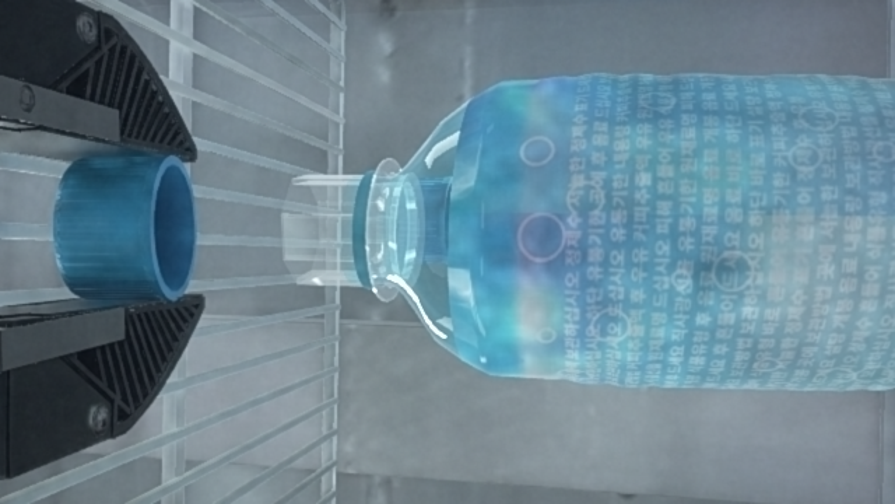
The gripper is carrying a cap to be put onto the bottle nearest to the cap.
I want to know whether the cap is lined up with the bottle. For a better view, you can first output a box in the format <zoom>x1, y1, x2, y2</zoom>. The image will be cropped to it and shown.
<zoom>0, 0, 380, 380</zoom>
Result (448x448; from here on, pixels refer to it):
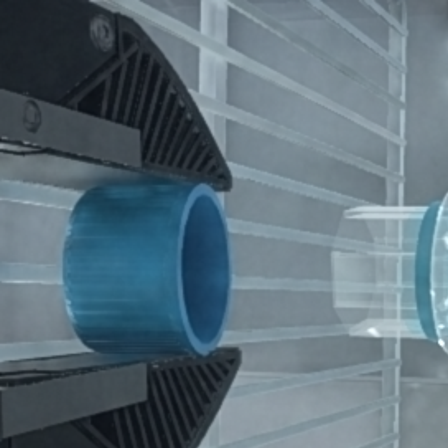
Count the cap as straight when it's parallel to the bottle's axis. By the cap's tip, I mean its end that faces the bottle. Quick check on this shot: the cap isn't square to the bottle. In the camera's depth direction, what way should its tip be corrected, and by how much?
Toward the camera, 13.0°
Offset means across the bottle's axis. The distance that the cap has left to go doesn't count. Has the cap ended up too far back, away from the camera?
No
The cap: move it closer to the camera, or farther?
Farther
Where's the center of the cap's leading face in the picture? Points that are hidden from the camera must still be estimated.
[207, 269]
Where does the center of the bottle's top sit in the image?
[356, 270]
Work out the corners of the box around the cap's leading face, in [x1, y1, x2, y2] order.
[178, 183, 231, 354]
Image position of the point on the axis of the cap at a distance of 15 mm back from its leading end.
[125, 270]
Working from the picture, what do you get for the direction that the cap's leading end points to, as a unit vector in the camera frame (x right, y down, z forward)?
[1.00, -0.01, 0.03]
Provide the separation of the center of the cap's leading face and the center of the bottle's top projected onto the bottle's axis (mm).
22.7
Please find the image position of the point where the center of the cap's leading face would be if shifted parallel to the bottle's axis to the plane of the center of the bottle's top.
[322, 271]
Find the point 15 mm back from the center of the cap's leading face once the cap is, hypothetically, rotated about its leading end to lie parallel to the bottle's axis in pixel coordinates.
[134, 268]
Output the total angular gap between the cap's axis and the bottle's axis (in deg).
13.0
